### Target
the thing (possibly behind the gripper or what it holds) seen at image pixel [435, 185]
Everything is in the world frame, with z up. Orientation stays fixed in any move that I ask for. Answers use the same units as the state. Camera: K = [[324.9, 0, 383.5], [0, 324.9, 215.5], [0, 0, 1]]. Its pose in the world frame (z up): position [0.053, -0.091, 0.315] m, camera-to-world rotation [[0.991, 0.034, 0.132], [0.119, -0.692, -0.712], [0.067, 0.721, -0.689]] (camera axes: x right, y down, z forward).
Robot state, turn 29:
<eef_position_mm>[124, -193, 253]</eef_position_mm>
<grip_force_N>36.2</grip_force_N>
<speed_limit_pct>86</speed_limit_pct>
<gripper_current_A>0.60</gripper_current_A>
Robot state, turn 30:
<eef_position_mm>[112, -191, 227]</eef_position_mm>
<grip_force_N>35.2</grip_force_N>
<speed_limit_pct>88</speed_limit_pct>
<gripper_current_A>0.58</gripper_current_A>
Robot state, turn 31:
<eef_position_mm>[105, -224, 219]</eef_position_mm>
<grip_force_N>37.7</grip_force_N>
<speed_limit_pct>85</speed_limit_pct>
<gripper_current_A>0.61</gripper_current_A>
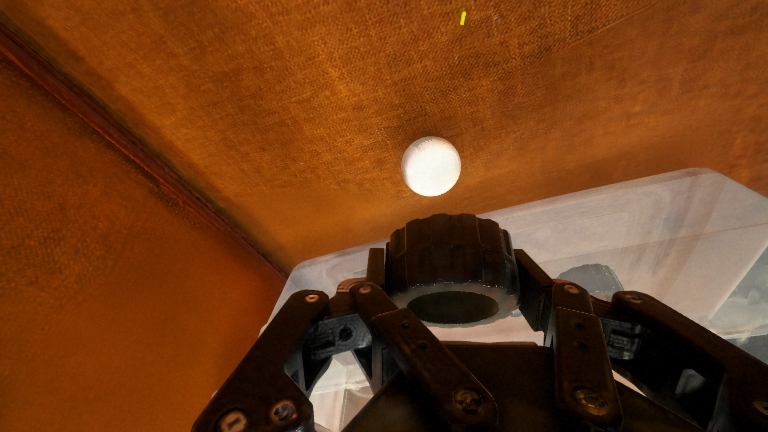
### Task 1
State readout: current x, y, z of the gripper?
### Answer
[105, -224, 219]
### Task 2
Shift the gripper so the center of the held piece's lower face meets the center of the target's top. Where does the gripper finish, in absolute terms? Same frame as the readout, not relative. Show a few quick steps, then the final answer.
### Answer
Now at [105, -224, 219]
Move by [1, 4, -43]
x: 105 + 1 = 106
y: -224 + 4 = -220
z: 219 - 43 = 176
Answer: [106, -220, 176]
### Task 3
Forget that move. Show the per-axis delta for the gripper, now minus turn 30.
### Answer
[-7, -33, -8]
